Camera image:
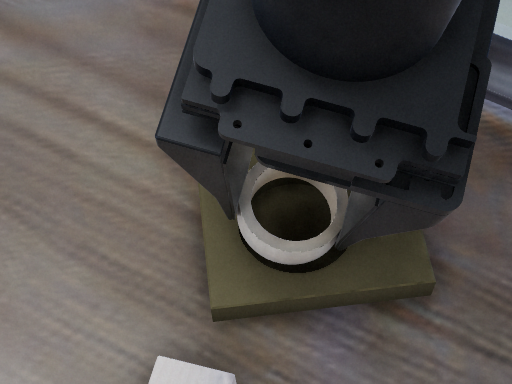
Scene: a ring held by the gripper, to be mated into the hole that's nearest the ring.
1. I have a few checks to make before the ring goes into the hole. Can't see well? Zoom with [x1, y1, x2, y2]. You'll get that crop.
[180, 80, 420, 320]
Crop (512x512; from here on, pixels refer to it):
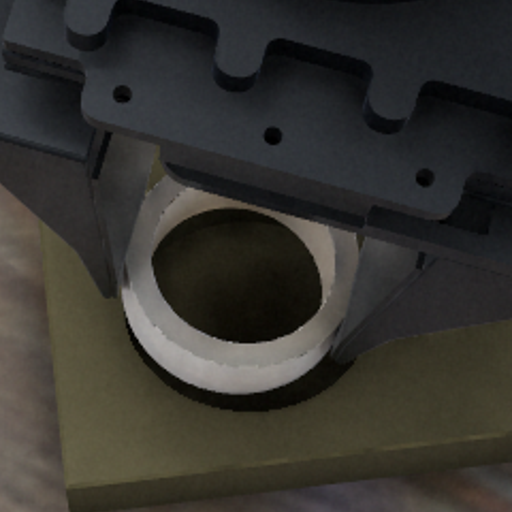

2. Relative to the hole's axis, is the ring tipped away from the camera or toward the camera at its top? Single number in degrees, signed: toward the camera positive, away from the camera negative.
8.2

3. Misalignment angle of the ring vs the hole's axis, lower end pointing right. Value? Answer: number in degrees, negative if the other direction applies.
-5.7

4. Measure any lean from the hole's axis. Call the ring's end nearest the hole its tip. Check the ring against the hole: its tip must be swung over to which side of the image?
Right

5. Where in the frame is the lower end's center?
[234, 288]

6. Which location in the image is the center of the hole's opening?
[247, 300]

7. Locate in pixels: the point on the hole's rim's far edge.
[251, 196]

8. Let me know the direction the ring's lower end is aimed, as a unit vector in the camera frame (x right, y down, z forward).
[-0.07, 0.40, 0.91]

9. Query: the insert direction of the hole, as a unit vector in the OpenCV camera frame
[0.02, 0.53, 0.85]

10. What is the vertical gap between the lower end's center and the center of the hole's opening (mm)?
4.1

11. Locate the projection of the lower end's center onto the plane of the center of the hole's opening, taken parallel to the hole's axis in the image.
[233, 299]

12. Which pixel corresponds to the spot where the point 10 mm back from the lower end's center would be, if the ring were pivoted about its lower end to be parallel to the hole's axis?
[235, 260]

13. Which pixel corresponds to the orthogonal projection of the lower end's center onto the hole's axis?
[248, 289]

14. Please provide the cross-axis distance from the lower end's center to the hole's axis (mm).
2.6
